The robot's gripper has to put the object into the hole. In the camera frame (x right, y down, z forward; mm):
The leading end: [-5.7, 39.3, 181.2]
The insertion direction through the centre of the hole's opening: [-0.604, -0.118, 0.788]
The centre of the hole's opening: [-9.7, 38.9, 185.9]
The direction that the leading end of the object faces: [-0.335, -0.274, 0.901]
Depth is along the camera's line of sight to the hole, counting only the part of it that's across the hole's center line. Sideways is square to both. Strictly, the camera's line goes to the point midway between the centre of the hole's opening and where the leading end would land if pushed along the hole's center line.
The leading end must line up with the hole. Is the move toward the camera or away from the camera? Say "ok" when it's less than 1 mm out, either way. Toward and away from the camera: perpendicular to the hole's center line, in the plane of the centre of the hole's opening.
ok

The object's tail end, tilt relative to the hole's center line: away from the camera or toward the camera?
toward

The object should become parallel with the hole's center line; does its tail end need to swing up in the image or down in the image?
up
